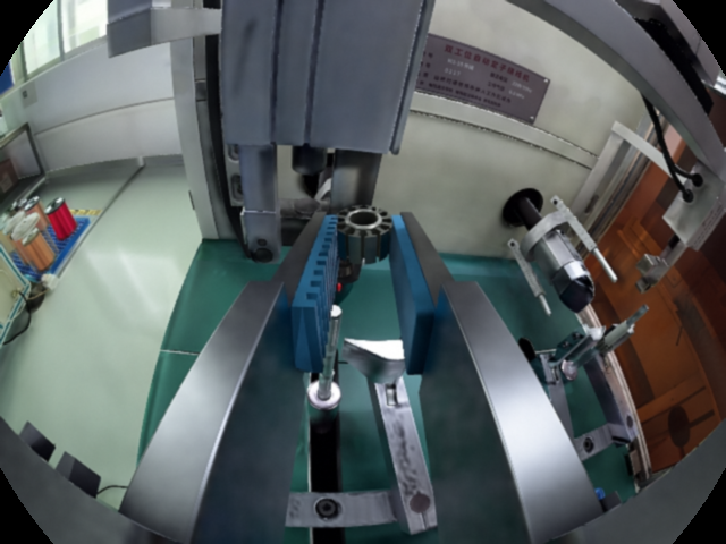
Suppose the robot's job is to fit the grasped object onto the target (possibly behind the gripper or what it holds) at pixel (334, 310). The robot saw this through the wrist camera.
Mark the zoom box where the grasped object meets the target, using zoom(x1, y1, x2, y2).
zoom(280, 180, 450, 350)
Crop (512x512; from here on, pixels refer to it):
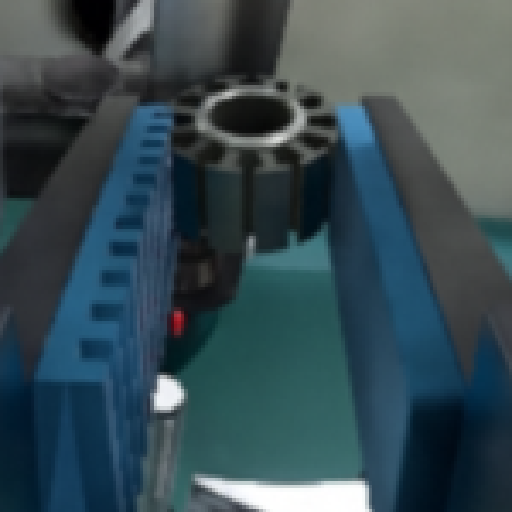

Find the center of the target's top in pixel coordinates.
(162, 392)

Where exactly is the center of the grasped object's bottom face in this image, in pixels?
(249, 205)

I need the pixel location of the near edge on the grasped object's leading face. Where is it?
(241, 261)

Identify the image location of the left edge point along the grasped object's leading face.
(166, 201)

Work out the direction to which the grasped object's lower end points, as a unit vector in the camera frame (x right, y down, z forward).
[0.00, 0.73, 0.68]

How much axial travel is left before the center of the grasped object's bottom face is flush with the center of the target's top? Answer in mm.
40.8 mm

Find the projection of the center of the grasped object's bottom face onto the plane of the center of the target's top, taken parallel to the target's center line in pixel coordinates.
(205, 417)

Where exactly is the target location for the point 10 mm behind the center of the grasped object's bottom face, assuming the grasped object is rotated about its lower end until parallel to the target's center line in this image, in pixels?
(265, 130)

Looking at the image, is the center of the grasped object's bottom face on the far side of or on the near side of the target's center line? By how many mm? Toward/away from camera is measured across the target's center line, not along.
Near side, 2.9 mm

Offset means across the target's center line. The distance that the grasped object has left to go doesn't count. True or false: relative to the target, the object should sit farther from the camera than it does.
True

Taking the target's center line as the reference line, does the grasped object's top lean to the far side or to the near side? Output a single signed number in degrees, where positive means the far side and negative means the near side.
4

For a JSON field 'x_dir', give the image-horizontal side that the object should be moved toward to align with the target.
left

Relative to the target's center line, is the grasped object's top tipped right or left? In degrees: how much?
Left, 9 degrees
